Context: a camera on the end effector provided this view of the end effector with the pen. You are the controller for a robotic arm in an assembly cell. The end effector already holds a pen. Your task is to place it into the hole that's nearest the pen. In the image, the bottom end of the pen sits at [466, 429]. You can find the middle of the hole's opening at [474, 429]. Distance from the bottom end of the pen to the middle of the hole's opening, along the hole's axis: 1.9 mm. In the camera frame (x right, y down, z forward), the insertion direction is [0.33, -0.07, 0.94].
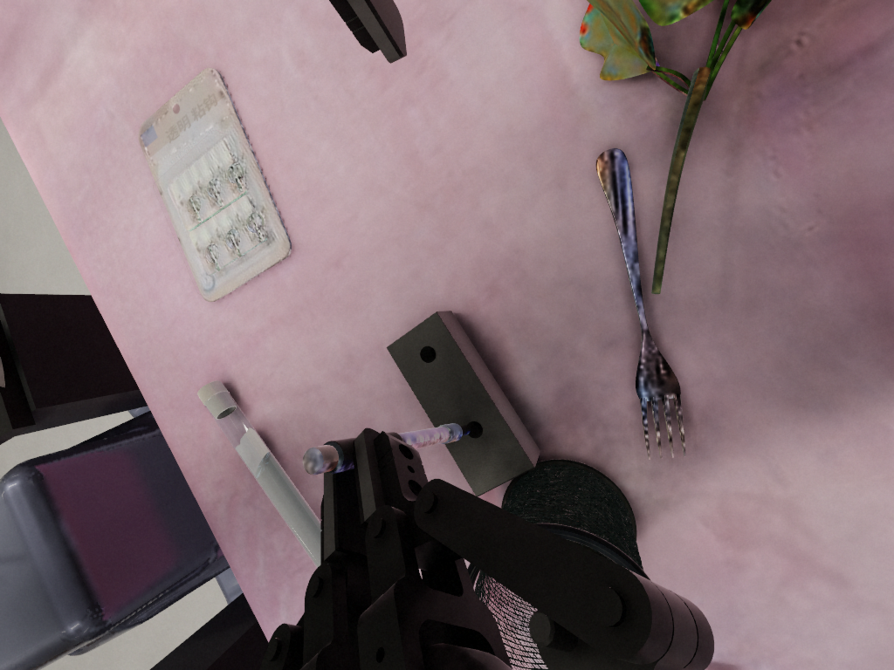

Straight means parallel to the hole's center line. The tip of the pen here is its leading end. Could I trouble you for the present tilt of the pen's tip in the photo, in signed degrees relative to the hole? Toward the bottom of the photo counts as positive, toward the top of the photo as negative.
+12°

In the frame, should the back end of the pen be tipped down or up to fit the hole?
down

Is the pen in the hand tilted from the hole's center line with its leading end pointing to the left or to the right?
Right

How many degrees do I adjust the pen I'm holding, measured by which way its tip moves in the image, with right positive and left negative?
-4°

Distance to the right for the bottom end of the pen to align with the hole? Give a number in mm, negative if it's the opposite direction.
4.6

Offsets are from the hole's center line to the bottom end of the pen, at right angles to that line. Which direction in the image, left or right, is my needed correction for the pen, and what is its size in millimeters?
Right, 4.6 mm
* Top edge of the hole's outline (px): [474, 421]
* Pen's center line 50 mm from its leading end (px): [433, 436]
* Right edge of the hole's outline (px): [482, 430]
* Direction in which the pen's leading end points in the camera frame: [0.39, 0.14, 0.91]
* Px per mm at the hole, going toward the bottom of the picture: 1.6
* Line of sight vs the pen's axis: 20 deg
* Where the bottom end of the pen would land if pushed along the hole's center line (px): [467, 428]
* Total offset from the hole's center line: 4.6 mm
